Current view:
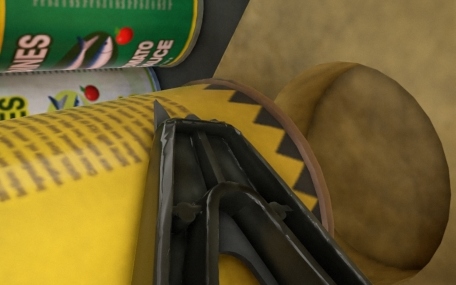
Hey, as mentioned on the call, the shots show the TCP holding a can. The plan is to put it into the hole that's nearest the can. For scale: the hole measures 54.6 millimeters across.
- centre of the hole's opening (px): (339, 175)
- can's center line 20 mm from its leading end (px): (157, 227)
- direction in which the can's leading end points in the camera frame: [0.74, -0.17, 0.65]
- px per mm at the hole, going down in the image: 4.2
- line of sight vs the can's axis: 47.3 degrees

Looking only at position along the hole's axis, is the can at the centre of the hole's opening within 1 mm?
no
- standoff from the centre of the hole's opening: 31 mm
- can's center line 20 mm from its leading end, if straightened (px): (150, 217)
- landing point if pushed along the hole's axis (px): (321, 178)

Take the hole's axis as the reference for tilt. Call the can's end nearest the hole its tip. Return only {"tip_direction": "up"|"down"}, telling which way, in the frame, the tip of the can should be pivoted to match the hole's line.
{"tip_direction": "down"}

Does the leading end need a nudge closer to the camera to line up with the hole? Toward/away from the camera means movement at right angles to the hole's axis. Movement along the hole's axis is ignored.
yes

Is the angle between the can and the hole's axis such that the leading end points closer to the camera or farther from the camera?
farther

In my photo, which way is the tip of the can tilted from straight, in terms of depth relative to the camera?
Away from the camera
